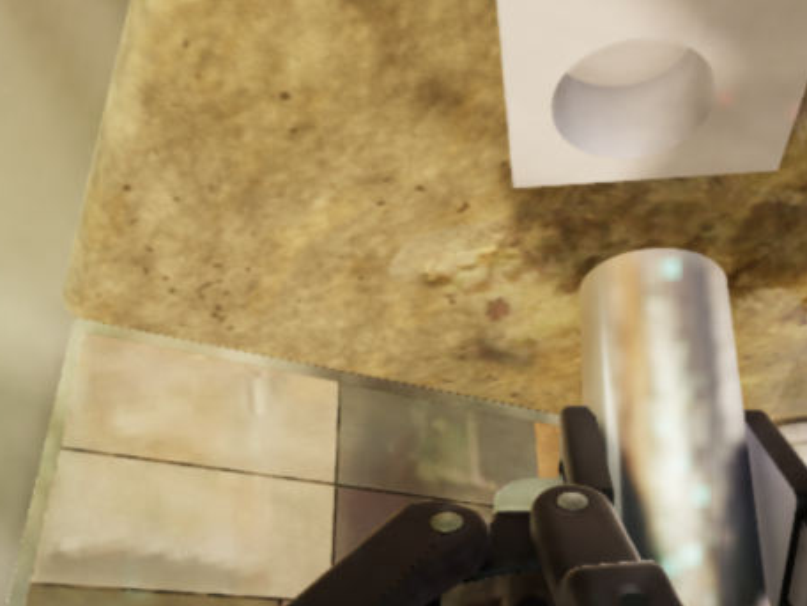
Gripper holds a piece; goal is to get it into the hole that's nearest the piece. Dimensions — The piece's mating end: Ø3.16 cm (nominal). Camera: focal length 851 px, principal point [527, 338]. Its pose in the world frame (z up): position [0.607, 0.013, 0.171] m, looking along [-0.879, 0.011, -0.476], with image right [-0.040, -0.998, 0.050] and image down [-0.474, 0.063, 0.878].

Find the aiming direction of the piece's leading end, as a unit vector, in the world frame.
[0.01, -0.05, -1.00]
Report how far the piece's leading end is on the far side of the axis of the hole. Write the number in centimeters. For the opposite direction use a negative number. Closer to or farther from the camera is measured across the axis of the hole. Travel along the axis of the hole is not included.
1.75
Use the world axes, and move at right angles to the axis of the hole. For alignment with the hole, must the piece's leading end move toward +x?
yes
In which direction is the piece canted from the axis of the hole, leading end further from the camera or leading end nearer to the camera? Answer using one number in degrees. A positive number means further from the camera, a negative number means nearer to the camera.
0
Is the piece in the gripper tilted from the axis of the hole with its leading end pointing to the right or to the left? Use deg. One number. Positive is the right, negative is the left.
3
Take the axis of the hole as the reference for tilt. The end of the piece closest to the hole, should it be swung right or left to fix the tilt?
It should be swung left.
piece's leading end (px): [652, 287]
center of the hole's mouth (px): [633, 103]
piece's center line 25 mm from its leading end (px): [660, 393]
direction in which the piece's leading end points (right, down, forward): [0.00, -0.88, 0.47]
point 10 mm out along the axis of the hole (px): [638, 138]
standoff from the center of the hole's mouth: 3.60 cm
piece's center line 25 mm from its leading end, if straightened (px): [667, 392]
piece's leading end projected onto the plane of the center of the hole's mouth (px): [633, 156]
